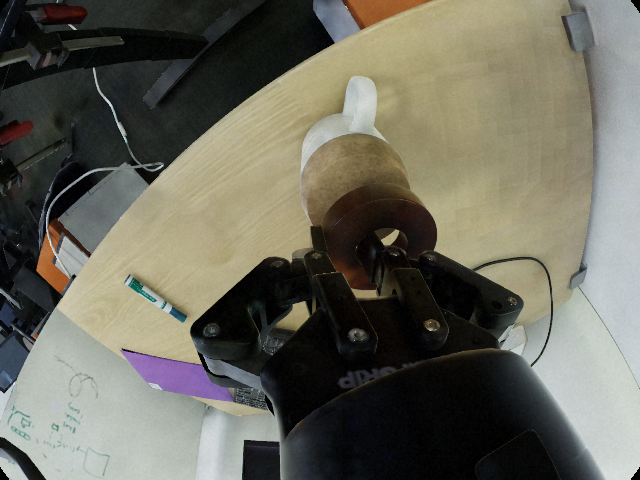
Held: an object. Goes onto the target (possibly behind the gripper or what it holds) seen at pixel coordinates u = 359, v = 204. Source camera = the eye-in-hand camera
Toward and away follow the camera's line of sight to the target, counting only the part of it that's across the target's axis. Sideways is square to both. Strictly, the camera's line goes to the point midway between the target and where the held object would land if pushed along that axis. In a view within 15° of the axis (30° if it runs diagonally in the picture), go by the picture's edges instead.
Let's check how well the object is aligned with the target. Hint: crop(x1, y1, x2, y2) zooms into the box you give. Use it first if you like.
crop(240, 110, 470, 340)
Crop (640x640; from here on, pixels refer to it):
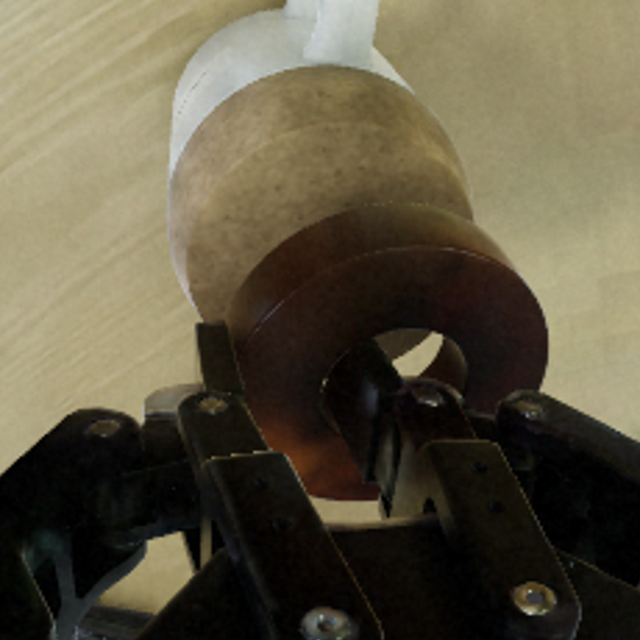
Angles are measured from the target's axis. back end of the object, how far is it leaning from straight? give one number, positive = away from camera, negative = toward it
+3°
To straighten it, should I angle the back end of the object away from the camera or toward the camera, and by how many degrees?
Toward the camera, 3 degrees
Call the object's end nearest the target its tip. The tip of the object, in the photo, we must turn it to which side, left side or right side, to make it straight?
right
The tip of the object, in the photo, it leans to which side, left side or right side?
left
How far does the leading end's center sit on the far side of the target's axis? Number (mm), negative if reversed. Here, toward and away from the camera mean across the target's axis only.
12.8
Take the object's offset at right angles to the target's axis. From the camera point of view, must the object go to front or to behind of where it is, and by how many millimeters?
To front, 12.8 mm
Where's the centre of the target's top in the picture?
[333, 262]
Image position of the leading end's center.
[375, 340]
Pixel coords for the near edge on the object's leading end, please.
[334, 211]
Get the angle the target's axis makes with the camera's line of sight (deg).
31°
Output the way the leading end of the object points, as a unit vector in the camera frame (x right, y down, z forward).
[-0.09, -0.63, 0.77]
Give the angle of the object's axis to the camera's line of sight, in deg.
41°
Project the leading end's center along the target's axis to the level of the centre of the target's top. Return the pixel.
[360, 297]
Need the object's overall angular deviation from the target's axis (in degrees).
4°
